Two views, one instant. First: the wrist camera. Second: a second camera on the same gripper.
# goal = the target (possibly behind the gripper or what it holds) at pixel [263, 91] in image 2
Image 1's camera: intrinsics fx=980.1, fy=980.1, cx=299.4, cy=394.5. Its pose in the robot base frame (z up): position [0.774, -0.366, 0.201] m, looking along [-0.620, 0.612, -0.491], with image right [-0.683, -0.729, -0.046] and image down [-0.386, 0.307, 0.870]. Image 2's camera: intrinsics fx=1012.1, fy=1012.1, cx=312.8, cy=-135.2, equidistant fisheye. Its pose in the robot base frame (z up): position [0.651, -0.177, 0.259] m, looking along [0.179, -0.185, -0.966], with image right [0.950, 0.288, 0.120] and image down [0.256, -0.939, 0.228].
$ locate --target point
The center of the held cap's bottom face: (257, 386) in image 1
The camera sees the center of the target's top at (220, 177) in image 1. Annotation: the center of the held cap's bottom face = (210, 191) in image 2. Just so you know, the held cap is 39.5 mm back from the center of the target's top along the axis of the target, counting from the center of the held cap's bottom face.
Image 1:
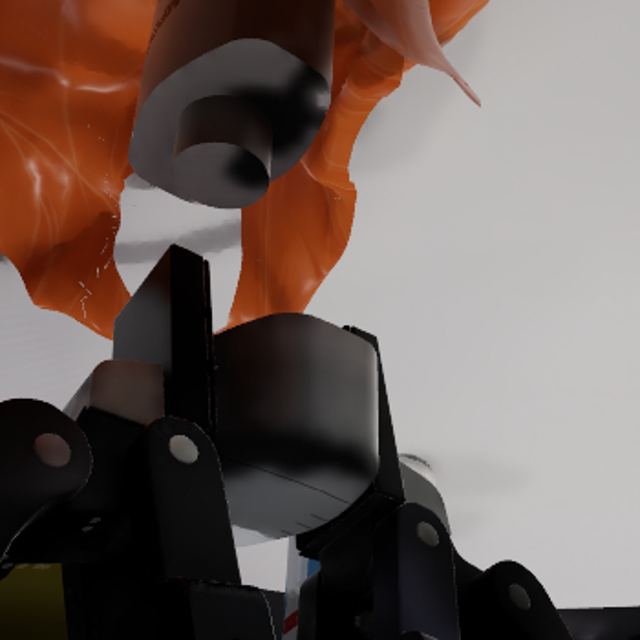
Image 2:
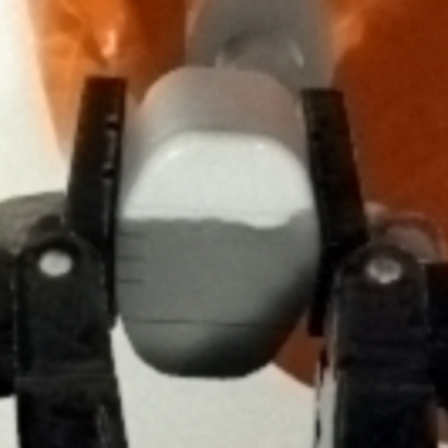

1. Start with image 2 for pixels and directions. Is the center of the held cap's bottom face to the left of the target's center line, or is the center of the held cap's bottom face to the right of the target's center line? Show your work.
Leading end at (210, 191), target at (263, 91)
Gap along the axis ≈ 39.5 mm
Pushed straight on, it lands at (204, 86)
Its miss has a component of 58.0 px to the left
Scale that way ≈ 5.1 px/mm
Offset = 58.0 / 5.1 = 11.4 mm
=> Left
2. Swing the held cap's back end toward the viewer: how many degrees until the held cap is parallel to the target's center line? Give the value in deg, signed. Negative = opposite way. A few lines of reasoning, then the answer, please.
If it were straight, the held cap would be seen about 32° from end-on
It's seen about 34° from end-on
Its back end leans 34 - 32 = 2° away from the viewer, so its leading end points toward the viewer
=> 2
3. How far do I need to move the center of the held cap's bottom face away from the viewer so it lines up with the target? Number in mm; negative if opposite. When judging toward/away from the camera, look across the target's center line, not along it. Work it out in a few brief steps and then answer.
Image 2: leading end at (210, 191), target at (263, 91)
Image 1: leading end at (257, 386), target at (220, 177)
Let g be the gap along the axis, d the offset away from image 2's camera, and s the offset to the right in image 2
s ≈ -11.4 mm
In image 2 it looks 14.6 mm out along the axis: 0.44 g + 0.89 d + 0.06 s = 14.6
In image 1 it looks 33.4 mm out along the axis: 0.75 g - 0.63 d - 0.2 s = 33.4
Solving: g = 39.5 mm, d = -2.4 mm
=> 2.4
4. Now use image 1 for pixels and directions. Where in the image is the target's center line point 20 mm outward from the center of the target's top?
(210, 265)
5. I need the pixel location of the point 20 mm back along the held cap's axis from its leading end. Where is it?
(251, 494)
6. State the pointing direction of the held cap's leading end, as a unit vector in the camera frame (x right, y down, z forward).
[0.03, -0.86, 0.52]
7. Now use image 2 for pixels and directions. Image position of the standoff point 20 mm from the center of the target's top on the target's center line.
(272, 139)
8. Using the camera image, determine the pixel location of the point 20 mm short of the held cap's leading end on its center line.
(214, 267)
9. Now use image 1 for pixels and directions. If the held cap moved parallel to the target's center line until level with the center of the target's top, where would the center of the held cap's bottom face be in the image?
(271, 205)
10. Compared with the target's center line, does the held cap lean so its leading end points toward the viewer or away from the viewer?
Away
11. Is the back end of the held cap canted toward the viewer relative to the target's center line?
Yes
